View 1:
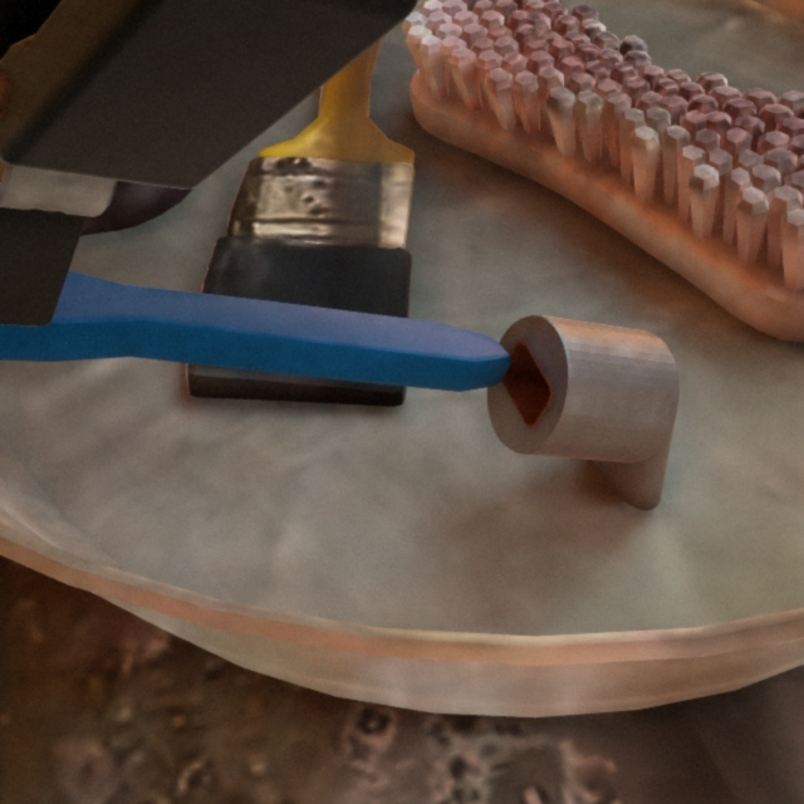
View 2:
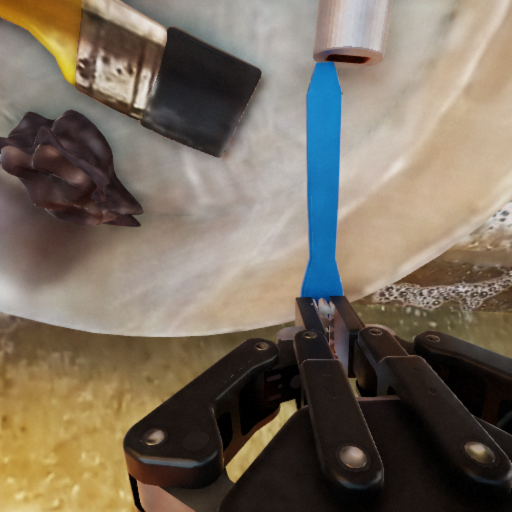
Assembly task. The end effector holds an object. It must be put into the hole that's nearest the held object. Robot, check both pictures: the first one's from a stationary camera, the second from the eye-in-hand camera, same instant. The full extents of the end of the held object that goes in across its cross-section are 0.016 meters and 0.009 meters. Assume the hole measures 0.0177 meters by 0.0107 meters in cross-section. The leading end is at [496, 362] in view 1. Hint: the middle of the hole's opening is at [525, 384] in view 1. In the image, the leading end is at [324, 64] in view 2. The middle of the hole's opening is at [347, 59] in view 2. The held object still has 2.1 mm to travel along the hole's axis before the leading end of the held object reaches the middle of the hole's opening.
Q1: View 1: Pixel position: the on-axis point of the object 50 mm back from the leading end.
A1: [306, 340]
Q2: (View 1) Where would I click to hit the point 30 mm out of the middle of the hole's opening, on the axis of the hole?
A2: [405, 370]
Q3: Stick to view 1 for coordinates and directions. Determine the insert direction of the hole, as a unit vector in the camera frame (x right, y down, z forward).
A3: [0.86, 0.09, 0.50]
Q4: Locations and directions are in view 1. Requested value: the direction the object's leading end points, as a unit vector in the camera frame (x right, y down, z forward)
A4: [0.79, 0.07, 0.60]
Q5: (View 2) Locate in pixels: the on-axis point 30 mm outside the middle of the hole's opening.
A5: [337, 131]
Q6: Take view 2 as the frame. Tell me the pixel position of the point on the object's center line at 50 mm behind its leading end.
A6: [323, 178]
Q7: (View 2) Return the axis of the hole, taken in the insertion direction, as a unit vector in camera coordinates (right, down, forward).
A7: [0.07, -0.96, -0.28]
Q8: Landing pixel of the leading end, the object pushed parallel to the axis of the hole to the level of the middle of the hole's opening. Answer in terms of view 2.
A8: [324, 58]
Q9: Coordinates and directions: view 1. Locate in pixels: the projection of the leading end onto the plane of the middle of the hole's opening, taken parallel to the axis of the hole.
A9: [504, 363]
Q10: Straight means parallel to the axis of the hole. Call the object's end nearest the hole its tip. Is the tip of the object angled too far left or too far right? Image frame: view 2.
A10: Too far left
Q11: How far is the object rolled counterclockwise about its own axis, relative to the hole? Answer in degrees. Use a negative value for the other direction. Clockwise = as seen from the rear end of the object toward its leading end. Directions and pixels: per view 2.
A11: 7
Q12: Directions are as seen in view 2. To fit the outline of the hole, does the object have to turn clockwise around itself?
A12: yes
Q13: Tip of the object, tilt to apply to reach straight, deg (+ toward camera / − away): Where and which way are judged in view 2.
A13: 3°
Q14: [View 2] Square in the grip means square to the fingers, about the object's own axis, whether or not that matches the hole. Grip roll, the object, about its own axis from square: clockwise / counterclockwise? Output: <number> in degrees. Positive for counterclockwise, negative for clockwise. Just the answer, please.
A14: 7
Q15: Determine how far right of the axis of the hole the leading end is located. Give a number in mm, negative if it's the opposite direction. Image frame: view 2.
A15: -10
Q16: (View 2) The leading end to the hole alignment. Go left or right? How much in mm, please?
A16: right, 10 mm
